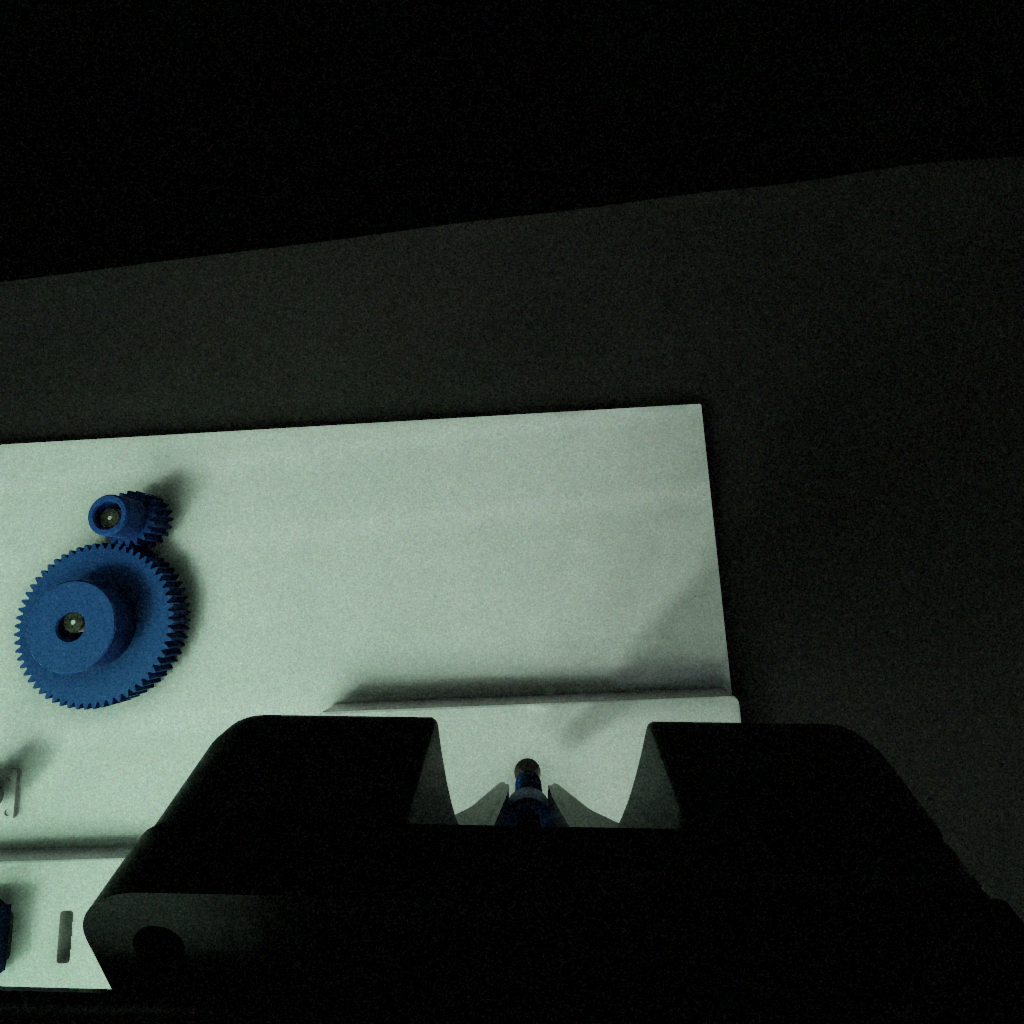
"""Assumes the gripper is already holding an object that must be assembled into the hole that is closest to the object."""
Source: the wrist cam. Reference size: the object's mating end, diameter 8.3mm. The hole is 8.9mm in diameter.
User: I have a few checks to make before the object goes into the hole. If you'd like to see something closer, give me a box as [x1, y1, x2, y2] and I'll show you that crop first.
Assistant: [460, 710, 570, 820]
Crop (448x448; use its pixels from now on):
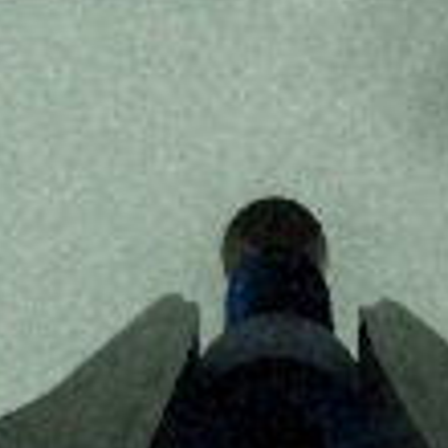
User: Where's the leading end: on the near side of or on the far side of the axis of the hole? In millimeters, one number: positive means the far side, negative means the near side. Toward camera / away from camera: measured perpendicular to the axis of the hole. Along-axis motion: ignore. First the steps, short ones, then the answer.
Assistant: Leading end at (277, 301), hole at (275, 253)
Gap along the axis ≈ 17.6 mm
Pushed straight in, it lands at (280, 227)
Its miss has a component of 26.2 px to the near side
Scale that way ≈ 12.43 px/mm
Offset = 26.2 / 12.43 = 2.1 mm
Answer: -2.1
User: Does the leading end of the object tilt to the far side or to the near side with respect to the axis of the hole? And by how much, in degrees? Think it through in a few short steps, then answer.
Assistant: If it were straight, the object would be seen about 19° from end-on
It's seen about 19° from end-on
Its tail end leans 19 - 19 = 0°
Answer: 0°
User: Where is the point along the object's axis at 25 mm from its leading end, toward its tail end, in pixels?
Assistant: (275, 437)
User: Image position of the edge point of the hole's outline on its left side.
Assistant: (222, 250)
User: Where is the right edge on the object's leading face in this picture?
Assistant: (331, 304)
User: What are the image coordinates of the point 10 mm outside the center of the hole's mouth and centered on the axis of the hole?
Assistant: (273, 295)
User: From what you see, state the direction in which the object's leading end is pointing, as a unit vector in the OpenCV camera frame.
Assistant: [0.04, 0.15, 0.99]
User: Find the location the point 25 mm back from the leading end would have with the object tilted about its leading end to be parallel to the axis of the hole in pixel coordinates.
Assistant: (273, 436)
